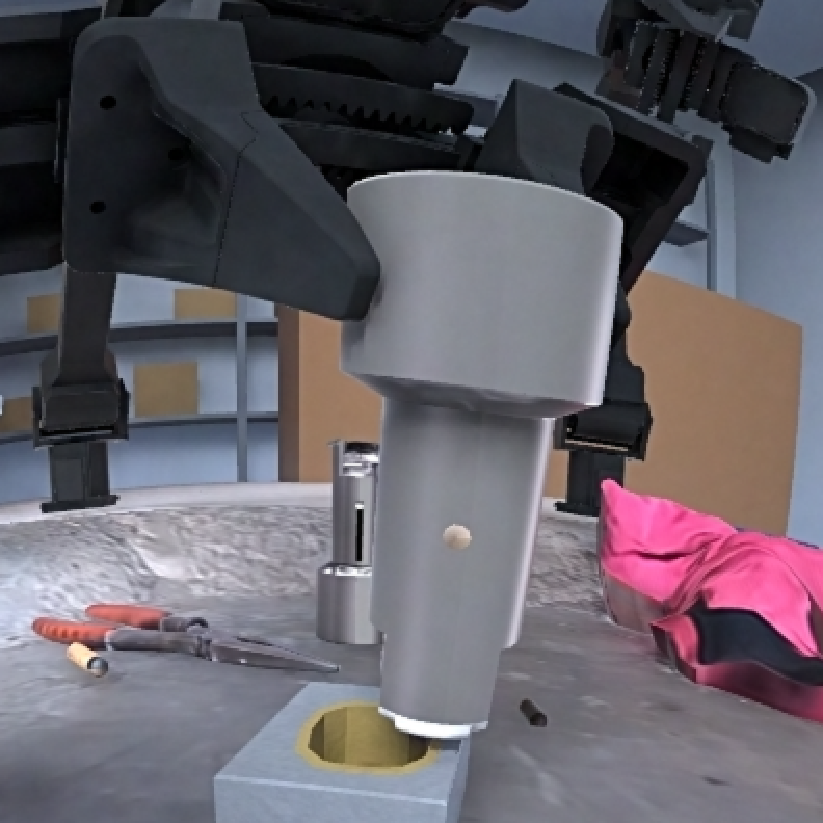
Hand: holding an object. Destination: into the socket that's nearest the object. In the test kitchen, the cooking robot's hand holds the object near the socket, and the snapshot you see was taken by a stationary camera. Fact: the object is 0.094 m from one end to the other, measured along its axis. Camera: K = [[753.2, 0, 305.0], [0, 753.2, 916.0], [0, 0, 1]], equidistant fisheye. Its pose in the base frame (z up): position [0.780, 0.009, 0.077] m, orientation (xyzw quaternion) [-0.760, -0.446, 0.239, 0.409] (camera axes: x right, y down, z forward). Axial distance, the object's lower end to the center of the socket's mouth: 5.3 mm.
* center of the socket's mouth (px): (371, 733)
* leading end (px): (434, 701)
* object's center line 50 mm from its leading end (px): (464, 448)
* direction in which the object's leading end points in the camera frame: [-0.03, 0.72, 0.69]
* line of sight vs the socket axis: 71 deg
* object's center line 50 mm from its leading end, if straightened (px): (447, 444)
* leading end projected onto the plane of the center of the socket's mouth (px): (432, 726)

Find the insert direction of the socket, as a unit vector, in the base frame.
[0.00, 0.00, -1.00]

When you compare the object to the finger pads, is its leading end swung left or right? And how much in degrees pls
0 deg

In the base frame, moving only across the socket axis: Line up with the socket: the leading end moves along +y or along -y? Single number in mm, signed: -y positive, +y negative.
13

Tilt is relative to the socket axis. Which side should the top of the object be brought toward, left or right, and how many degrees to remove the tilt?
Left, 3°

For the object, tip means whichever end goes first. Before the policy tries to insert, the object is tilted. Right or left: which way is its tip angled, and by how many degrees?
Left, 3 degrees

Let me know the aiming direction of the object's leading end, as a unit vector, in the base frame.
[-0.17, 0.06, -0.98]

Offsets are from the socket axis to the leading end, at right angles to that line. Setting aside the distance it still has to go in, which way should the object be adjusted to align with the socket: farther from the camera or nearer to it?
Nearer

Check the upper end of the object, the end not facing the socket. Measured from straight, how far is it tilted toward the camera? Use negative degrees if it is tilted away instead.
10°

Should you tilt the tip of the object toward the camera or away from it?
toward
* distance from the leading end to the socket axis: 13 mm
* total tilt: 10 deg
